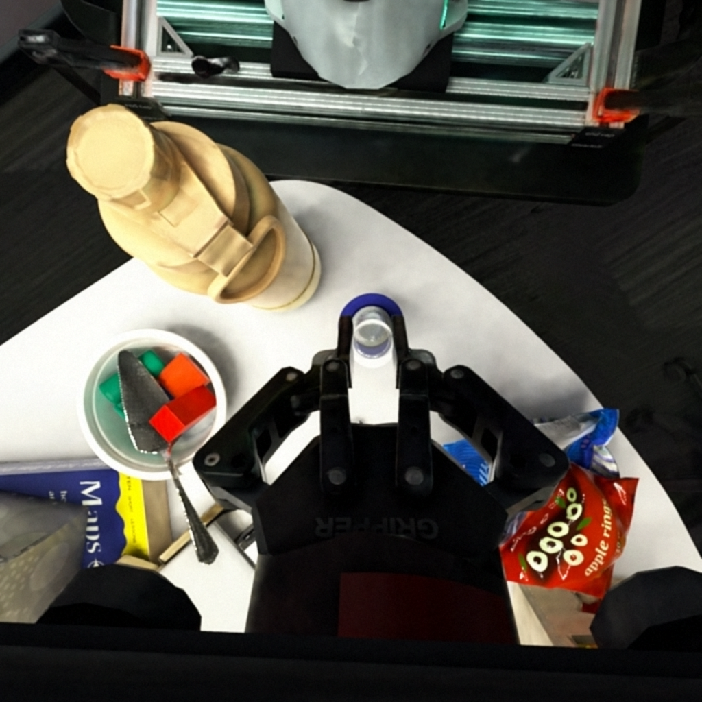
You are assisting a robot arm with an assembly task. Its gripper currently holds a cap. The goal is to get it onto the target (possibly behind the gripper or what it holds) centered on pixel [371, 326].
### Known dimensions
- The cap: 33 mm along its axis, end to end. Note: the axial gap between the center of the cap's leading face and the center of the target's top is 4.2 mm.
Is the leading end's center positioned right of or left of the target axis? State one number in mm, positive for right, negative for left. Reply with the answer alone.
0.7

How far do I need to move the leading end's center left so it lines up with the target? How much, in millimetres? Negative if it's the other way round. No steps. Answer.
0.7

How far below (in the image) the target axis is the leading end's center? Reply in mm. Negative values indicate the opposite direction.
11.6

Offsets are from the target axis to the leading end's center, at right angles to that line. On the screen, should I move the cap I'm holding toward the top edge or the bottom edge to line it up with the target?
top

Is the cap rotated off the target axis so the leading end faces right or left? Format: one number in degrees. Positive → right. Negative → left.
1

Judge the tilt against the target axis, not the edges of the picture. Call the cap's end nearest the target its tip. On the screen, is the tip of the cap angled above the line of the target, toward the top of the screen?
No

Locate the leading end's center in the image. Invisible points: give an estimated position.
(372, 345)

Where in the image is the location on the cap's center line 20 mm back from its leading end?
(372, 341)

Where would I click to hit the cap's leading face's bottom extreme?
(372, 368)

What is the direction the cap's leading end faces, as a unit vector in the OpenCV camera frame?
[0.06, 0.09, 0.99]

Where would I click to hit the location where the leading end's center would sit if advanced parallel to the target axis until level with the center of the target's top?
(372, 345)

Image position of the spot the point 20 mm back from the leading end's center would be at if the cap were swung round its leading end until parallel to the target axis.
(373, 347)
